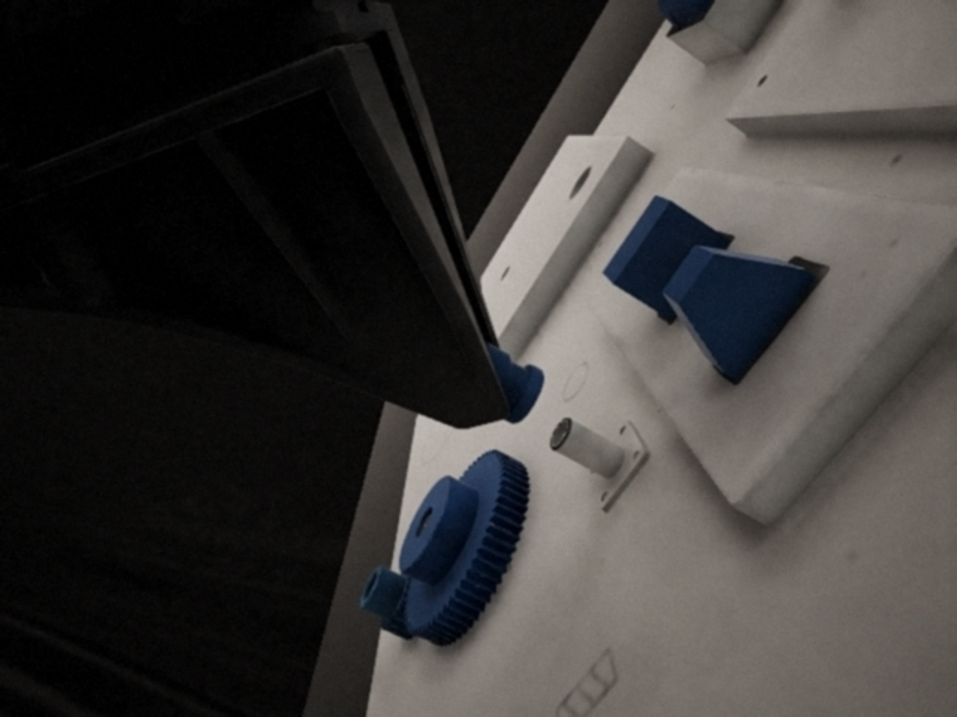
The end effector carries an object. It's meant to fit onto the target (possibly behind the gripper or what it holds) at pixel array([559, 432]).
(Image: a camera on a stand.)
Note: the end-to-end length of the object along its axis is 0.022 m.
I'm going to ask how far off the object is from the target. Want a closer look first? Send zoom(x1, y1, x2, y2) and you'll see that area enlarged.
zoom(480, 370, 630, 520)
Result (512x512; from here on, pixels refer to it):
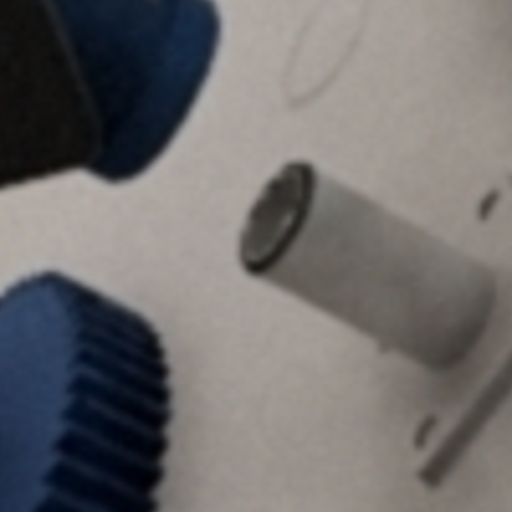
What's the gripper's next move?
Shift the object 3.7 mm down in the image and 2.3 mm closer to the camera. Then push it straight on.
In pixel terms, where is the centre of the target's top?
(272, 214)
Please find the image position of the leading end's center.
(164, 91)
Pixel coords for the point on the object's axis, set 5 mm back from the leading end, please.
(102, 57)
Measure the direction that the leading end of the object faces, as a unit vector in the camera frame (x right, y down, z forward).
[0.86, 0.47, 0.21]
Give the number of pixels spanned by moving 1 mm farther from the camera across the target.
5.4
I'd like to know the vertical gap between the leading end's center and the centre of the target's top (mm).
10.1
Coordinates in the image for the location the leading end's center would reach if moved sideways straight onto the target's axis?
(146, 145)
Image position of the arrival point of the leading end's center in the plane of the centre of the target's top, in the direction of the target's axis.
(287, 160)
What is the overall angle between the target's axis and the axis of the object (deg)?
1.4
